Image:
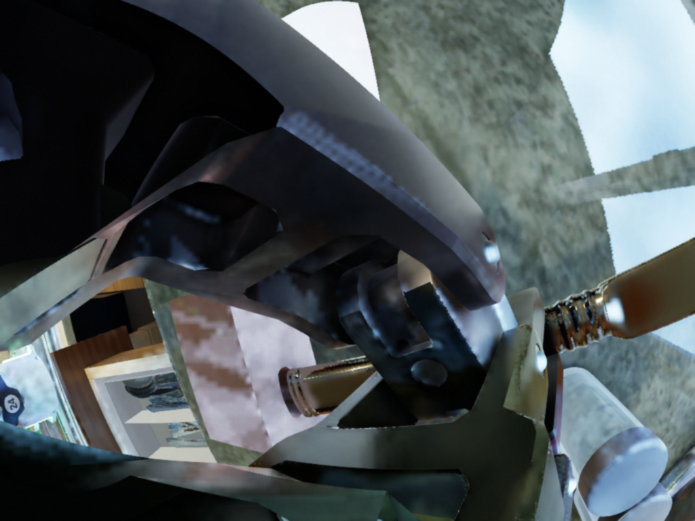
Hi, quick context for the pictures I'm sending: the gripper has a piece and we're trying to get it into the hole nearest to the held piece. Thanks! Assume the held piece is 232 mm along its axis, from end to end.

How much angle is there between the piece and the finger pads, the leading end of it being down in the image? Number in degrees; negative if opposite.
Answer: 0
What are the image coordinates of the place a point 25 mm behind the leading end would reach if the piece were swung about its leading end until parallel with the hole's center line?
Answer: (347, 394)
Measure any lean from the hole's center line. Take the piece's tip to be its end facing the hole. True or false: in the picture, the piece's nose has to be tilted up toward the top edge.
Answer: True
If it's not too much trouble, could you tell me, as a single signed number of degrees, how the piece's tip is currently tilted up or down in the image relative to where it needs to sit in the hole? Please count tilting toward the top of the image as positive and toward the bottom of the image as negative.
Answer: -7°
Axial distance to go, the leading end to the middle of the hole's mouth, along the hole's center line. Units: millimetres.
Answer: 3.4 mm
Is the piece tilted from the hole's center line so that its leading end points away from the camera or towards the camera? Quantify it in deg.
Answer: 3° away
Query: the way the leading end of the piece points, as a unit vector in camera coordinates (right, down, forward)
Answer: [-0.78, 0.36, 0.52]
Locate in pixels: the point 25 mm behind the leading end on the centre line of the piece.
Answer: (344, 385)
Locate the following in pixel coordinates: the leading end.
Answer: (296, 393)
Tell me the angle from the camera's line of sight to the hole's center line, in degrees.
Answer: 45
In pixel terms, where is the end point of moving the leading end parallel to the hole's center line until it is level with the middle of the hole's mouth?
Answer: (290, 393)
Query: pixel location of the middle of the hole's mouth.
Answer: (290, 392)
